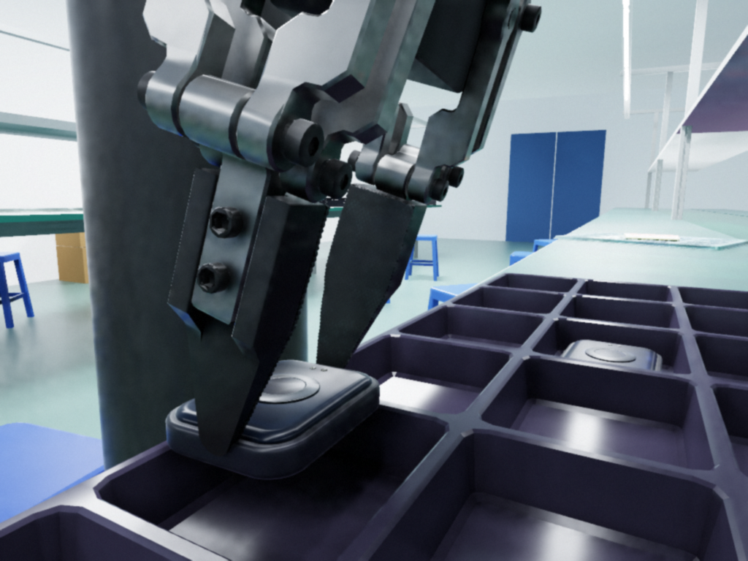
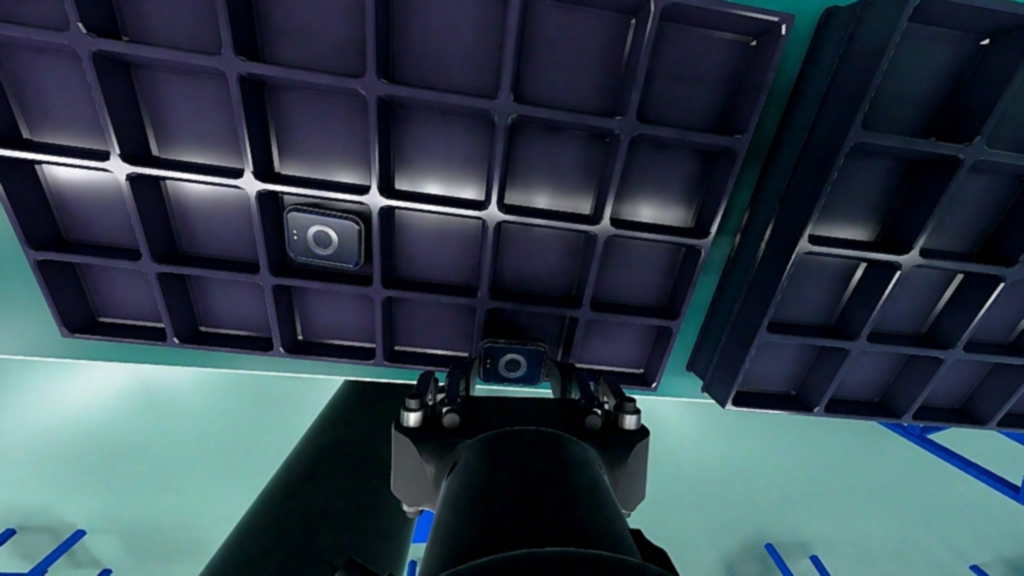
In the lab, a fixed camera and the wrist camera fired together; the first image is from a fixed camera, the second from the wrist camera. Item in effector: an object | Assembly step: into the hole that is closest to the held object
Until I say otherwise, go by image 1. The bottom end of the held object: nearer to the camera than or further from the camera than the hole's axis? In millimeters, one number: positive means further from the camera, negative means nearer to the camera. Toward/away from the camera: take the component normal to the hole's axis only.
14.9
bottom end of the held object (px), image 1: [282, 423]
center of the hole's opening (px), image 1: [294, 451]
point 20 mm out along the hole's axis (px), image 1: [292, 371]
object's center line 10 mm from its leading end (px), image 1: [281, 388]
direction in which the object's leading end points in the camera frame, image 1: [-0.01, 0.99, 0.16]
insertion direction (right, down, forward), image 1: [-0.01, 0.99, 0.16]
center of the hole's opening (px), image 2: [527, 345]
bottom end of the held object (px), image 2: [512, 357]
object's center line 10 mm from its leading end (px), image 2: [512, 365]
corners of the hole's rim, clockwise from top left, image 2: [485, 306], [580, 316], [565, 380], [478, 372]
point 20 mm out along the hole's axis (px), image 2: [529, 361]
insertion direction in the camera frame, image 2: [-0.03, -0.37, 0.93]
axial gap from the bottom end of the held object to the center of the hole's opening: 0.2 mm
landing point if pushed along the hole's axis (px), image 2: [512, 357]
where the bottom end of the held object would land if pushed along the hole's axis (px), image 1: [282, 424]
